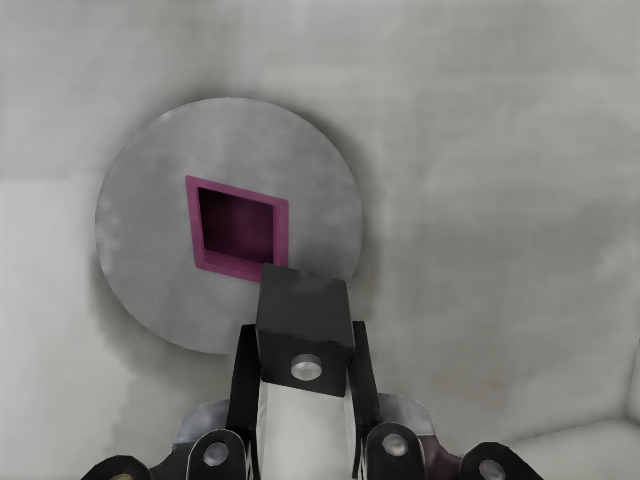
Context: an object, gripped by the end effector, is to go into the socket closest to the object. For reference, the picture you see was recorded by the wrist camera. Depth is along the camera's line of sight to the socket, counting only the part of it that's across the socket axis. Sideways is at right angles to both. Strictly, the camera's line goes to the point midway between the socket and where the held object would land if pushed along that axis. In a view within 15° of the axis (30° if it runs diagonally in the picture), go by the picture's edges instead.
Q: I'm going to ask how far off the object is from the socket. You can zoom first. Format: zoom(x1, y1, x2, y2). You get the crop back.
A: zoom(180, 120, 520, 460)
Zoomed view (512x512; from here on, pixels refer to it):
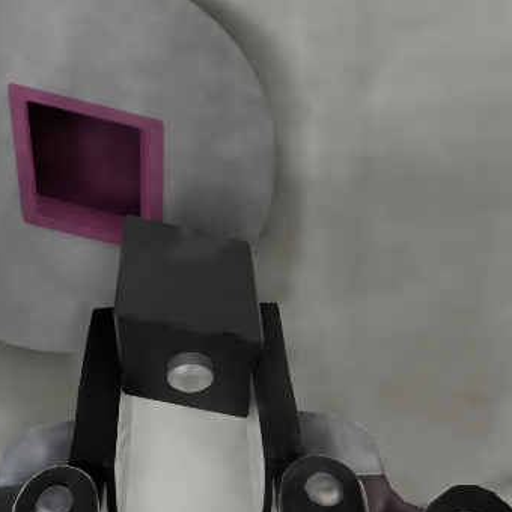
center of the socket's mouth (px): [90, 174]
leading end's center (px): [186, 269]
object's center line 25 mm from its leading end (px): [187, 372]
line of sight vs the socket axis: 13 degrees
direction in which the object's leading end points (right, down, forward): [-0.03, -0.62, 0.79]
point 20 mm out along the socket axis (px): [96, 198]
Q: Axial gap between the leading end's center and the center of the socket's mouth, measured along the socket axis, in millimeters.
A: Can't tell exactly when looking along the axis: probably 5 to 20 mm. A side view would settle it.
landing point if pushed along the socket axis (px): [173, 245]
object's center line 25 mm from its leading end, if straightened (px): [217, 324]
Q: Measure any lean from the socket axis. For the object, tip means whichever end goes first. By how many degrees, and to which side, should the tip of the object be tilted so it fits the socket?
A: 19° to the left
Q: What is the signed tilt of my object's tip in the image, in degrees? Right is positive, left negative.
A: 19°
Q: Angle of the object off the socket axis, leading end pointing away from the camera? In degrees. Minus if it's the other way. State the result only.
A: -19
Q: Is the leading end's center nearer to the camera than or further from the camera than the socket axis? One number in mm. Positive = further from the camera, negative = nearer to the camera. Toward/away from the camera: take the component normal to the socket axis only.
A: 24
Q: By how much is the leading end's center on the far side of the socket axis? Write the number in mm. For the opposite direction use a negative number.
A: 24
